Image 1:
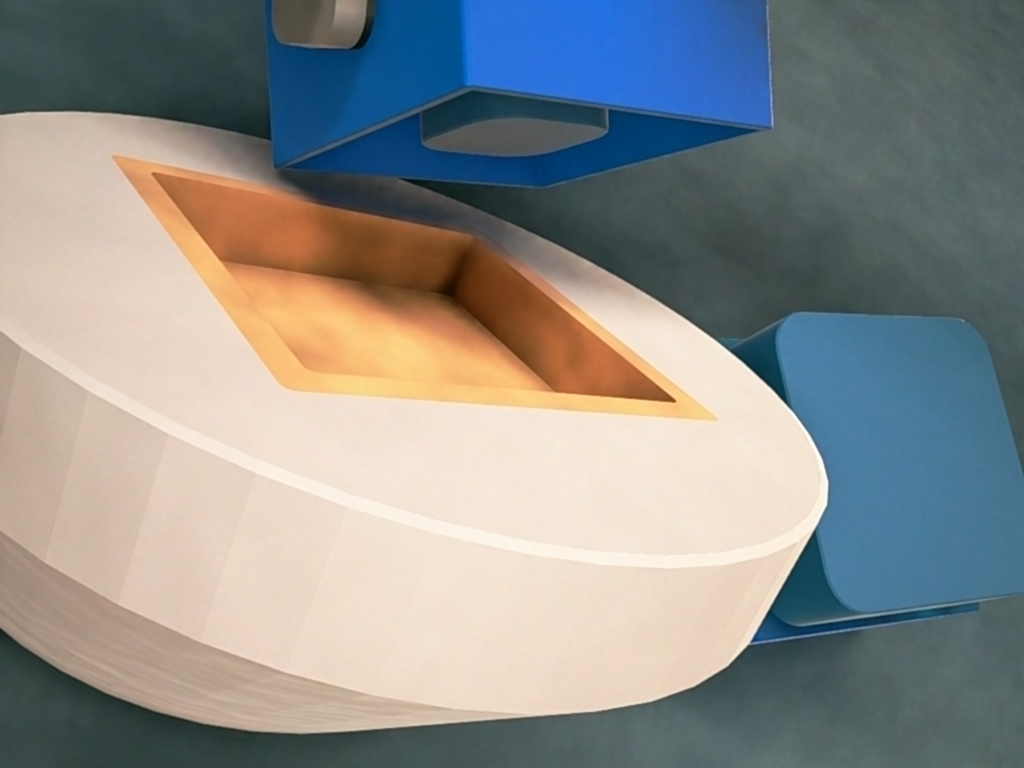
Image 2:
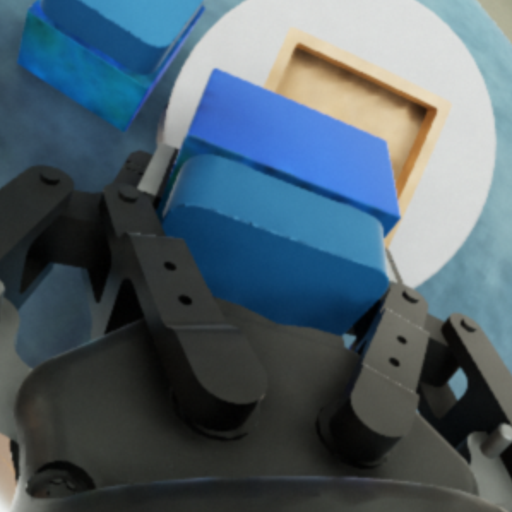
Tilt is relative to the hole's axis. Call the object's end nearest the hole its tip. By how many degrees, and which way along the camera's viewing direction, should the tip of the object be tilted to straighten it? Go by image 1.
22° away from the camera
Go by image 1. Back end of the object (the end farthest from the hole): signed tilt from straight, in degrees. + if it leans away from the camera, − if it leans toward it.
22°
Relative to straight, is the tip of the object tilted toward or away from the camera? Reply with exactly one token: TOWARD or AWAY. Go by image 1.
TOWARD
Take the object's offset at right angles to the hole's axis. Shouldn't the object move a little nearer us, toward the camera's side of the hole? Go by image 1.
Yes
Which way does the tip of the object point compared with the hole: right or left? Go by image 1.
Right
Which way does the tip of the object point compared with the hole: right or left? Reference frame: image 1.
Right
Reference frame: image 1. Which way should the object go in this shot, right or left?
It should go left.
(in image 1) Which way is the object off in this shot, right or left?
It's off to the right.
